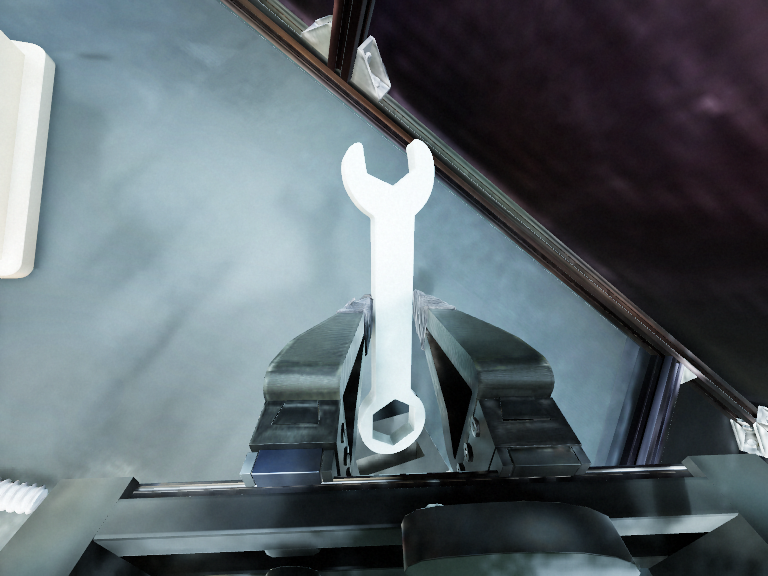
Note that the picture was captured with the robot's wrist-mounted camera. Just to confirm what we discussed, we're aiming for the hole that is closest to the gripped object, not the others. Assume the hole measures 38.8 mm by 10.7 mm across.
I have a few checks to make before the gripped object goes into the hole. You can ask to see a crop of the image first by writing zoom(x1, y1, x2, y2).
zoom(320, 230, 660, 570)
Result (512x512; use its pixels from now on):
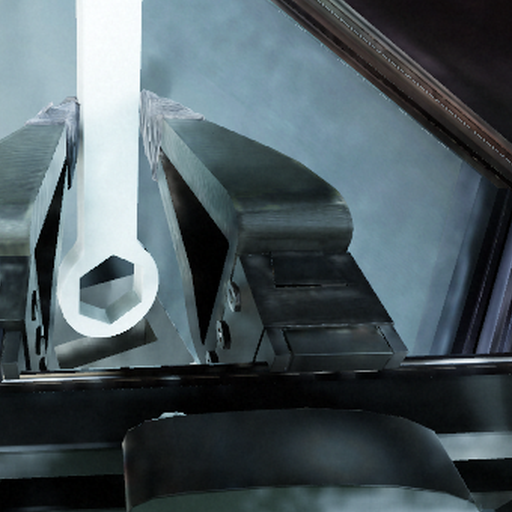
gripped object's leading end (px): (107, 328)
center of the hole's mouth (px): (106, 343)
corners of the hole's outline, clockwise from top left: (53, 346), (146, 317), (158, 340), (61, 373)
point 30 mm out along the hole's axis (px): (107, 283)
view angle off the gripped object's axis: 51 degrees
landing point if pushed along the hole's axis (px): (107, 344)
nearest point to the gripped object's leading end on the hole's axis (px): (106, 327)
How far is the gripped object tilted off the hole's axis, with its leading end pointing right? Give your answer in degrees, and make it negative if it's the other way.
0
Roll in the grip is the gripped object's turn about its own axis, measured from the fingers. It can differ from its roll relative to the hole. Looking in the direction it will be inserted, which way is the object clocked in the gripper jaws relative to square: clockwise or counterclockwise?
Counterclockwise
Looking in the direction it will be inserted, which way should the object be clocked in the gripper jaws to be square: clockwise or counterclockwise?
Clockwise
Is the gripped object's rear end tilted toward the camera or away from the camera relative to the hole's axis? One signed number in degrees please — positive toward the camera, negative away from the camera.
-11
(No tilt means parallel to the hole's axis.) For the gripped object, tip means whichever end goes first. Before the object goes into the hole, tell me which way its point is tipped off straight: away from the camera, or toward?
Toward
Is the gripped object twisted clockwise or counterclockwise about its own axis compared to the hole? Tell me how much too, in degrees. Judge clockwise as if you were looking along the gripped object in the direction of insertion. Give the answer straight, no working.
clockwise, 2 degrees
